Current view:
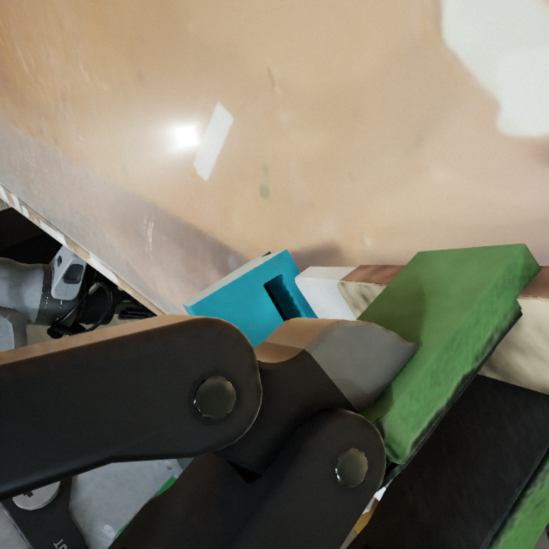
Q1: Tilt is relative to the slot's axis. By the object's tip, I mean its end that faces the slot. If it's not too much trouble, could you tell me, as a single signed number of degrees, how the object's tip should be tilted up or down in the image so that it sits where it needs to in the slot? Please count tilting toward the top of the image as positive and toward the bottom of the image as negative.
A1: -3.4°
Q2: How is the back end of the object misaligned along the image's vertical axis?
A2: Tilted down
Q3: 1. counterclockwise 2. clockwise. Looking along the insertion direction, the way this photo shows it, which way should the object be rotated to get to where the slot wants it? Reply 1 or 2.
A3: 2
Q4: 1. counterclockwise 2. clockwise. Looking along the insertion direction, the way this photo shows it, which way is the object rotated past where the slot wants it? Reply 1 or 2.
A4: 1
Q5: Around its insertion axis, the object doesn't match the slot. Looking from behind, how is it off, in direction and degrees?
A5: Counter-clockwise by 4.8°
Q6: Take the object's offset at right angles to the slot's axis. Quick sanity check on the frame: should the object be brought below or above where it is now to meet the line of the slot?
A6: Below
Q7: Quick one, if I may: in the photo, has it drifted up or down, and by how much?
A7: Up, 4.5 mm
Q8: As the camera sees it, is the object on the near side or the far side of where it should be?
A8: the far side
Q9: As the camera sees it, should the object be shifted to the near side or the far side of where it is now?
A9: the near side
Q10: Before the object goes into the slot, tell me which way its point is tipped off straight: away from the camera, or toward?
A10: Toward
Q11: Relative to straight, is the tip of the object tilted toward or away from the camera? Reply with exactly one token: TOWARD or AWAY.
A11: TOWARD
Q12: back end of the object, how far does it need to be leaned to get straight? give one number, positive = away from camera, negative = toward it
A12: -1.8°
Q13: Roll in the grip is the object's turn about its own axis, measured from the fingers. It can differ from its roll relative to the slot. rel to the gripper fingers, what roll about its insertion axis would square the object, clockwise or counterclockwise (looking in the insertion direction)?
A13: counterclockwise
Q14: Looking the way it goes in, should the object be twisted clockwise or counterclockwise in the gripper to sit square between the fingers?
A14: It should be twisted counterclockwise in the gripper.
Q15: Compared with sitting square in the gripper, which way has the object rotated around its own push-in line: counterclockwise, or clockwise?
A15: It has rotated clockwise, by 5.1 degrees.
